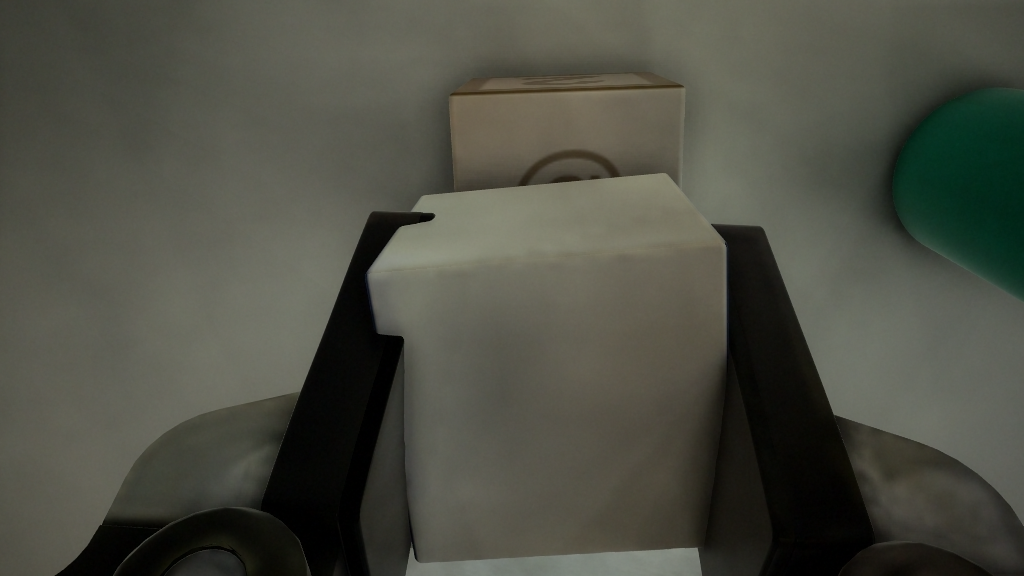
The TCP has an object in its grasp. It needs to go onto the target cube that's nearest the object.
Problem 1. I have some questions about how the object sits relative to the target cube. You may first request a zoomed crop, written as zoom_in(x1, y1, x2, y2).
zoom_in(260, 0, 800, 540)
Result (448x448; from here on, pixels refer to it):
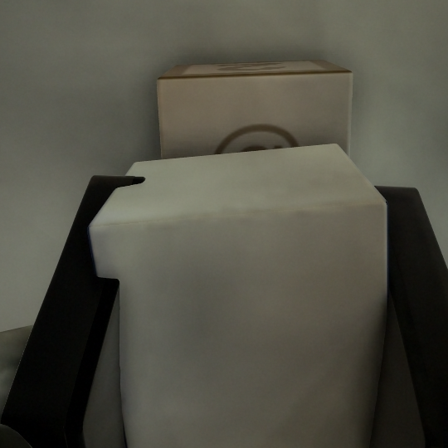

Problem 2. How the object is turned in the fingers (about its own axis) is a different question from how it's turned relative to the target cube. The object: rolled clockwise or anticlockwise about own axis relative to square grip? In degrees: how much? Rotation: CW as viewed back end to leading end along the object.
Anticlockwise, 7°

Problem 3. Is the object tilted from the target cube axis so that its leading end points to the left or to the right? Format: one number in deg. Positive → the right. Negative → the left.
0

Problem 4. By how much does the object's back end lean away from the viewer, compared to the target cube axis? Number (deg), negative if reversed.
0

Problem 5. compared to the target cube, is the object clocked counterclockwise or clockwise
counterclockwise

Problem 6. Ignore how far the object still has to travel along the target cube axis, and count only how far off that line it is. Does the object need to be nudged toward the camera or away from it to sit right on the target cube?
Toward it

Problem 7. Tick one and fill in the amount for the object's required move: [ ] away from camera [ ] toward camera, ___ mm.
Toward camera, 10 mm

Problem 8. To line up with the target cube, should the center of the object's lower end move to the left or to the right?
Right

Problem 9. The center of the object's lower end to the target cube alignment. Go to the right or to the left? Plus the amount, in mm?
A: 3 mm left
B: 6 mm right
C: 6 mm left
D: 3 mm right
D

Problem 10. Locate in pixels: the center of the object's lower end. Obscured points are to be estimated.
[242, 248]

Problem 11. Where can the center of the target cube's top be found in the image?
[255, 170]

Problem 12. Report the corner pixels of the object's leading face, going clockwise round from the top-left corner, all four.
[131, 161], [339, 142], [344, 329], [158, 342]

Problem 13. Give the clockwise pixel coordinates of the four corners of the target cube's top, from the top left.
[154, 76], [355, 69], [347, 257], [166, 260]

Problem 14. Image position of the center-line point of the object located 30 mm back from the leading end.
[246, 347]

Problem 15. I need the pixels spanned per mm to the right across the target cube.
6.3

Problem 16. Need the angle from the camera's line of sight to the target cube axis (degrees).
13°

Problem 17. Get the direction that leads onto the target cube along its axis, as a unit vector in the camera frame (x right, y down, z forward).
[0.04, -0.34, 0.94]

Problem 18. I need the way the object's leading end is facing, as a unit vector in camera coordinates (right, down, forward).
[0.04, -0.33, 0.94]

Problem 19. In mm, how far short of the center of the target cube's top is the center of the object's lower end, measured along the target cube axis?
Can't tell exactly when looking along the axis: probably 0 to 10 mm. A look from the side would help.

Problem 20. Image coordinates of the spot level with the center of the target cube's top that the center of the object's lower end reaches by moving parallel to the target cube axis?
[242, 231]

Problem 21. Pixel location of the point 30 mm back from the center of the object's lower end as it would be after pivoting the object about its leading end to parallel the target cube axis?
[246, 347]
